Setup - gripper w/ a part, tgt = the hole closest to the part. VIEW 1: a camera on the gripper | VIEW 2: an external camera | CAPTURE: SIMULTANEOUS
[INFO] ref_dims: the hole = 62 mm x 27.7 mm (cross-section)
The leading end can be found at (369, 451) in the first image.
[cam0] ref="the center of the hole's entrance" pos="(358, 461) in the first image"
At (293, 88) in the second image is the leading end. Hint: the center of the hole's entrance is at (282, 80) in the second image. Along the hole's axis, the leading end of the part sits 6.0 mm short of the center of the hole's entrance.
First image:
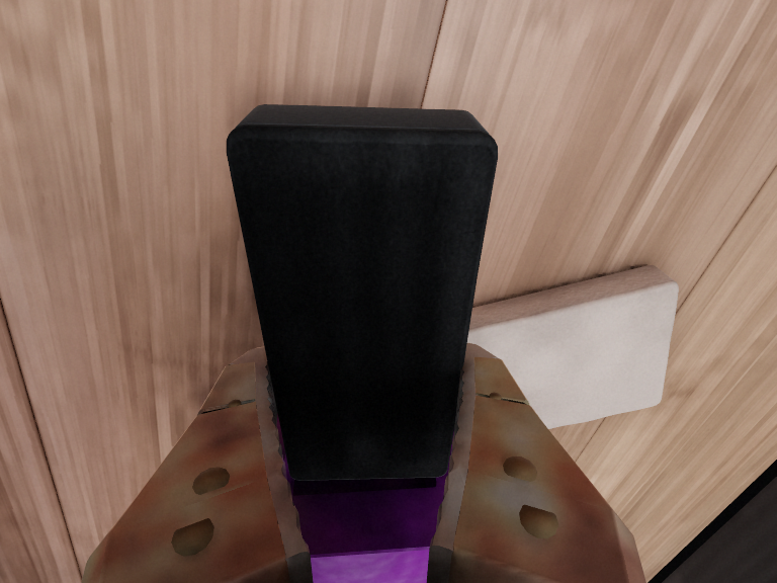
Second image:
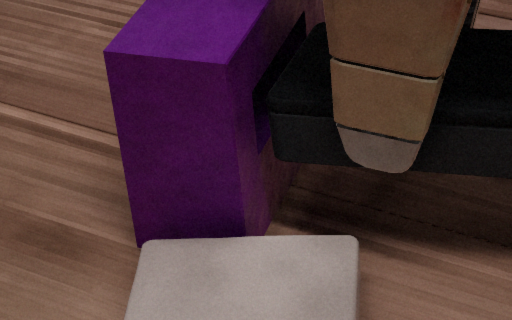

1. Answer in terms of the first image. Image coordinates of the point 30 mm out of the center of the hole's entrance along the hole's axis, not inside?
(356, 410)
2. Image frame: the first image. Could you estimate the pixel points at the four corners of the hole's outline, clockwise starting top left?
(287, 438), (427, 430), (437, 487), (278, 496)
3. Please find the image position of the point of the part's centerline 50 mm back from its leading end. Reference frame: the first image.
(369, 364)
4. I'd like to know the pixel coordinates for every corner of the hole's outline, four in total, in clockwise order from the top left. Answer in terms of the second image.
(304, 9), (309, 70), (258, 156), (251, 92)
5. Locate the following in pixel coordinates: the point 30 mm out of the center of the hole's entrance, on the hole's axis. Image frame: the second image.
(359, 89)
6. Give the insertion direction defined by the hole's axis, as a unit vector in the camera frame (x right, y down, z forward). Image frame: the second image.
[-0.94, -0.12, 0.32]
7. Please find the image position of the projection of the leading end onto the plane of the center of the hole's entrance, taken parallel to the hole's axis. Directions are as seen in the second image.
(278, 86)
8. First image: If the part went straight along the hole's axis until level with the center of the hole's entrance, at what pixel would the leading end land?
(369, 460)
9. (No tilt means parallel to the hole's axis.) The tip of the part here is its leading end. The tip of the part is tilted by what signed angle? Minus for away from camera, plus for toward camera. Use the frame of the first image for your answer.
-3°
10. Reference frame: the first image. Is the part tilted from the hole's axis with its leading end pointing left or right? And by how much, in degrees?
0 deg
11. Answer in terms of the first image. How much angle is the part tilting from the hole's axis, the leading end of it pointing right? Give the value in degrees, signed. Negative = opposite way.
0
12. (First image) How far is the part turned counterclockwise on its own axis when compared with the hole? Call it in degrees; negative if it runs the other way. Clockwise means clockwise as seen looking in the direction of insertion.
-2
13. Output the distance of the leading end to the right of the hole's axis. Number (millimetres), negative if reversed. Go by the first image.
4.7
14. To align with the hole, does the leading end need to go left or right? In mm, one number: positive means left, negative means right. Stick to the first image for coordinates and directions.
4.7
